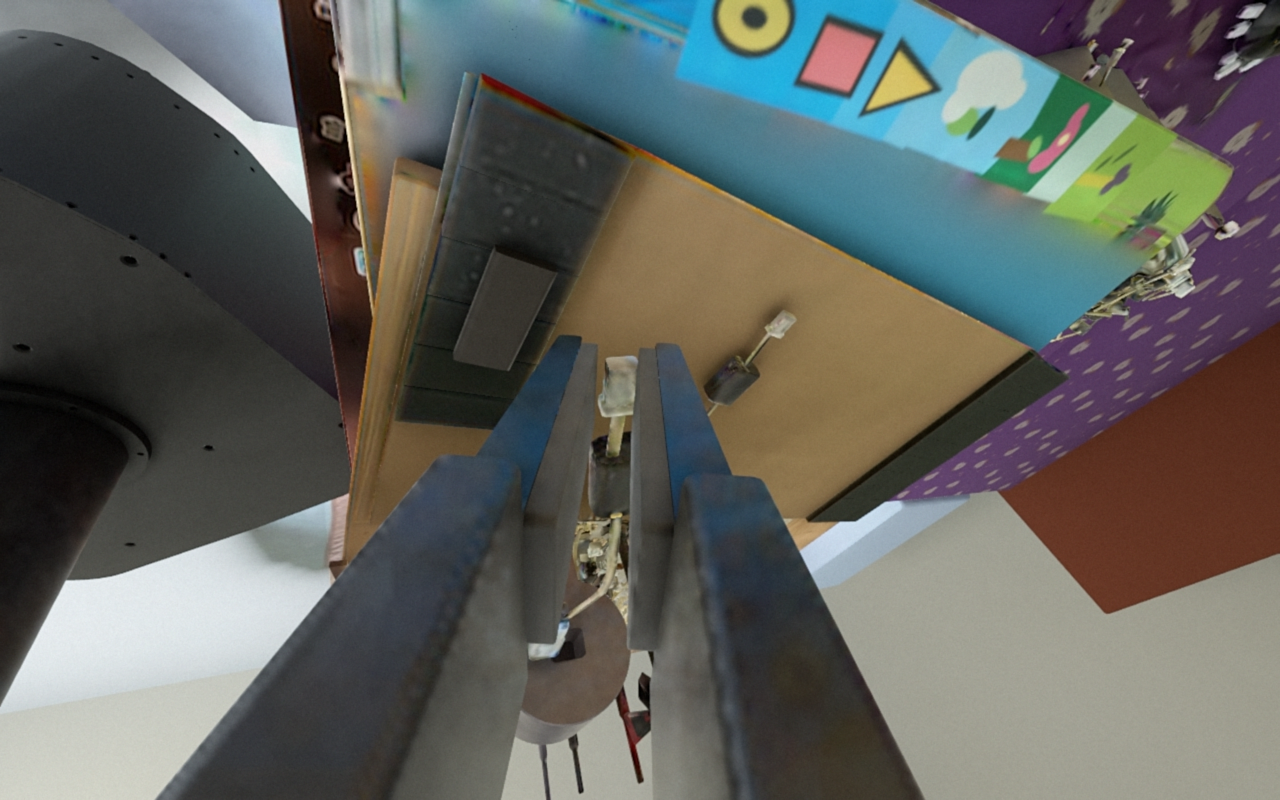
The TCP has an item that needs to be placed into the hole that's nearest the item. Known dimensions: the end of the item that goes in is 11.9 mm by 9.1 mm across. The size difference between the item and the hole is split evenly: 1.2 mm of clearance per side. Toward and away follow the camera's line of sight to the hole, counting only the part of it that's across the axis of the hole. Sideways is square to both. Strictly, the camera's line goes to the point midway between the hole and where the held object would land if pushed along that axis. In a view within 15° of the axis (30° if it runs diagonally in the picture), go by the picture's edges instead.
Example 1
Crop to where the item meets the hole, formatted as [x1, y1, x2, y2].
[450, 570, 610, 730]
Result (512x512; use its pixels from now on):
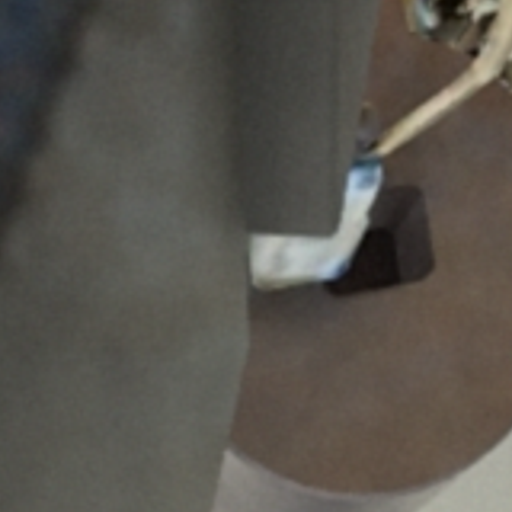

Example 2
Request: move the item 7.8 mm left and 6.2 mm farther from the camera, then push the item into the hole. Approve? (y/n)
No. That move goes the wrong way. Tilt the item's tail end 5 deg right and 3 deg closer to the camera, pivoting on its leading end. Shift the item 7.8 mm right and 6.2 mm farther from the camera. Then push it straight in.
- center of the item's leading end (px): (296, 246)
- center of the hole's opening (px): (375, 238)
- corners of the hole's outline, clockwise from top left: (313, 199), (422, 181), (437, 278), (324, 300)
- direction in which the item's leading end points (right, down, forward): [-0.27, 0.74, 0.61]
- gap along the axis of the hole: 0.6 mm
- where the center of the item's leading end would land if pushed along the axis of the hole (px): (295, 248)
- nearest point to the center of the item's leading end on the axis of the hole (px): (376, 237)
